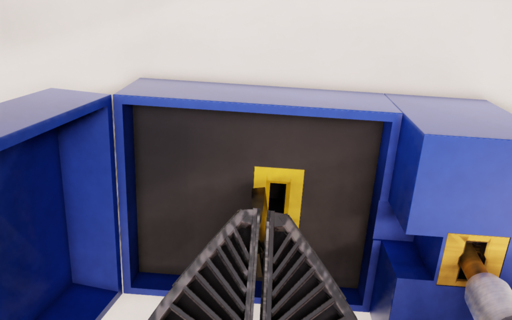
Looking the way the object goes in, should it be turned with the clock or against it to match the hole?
With it
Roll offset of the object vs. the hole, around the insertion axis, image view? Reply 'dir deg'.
ccw 10
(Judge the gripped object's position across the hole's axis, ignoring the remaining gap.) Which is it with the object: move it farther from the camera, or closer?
Move it farther from the camera, 4.9 mm.
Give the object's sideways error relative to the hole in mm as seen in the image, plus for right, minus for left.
-5.7 mm
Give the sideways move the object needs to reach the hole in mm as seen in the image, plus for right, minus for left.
+5.7 mm
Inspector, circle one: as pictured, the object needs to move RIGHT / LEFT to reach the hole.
Right
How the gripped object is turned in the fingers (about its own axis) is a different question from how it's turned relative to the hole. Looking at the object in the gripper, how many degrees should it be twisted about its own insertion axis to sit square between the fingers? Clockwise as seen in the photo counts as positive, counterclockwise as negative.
10°
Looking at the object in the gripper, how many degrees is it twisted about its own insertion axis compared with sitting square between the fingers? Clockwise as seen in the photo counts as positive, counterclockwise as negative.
-10°
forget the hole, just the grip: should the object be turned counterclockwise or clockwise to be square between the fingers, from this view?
clockwise
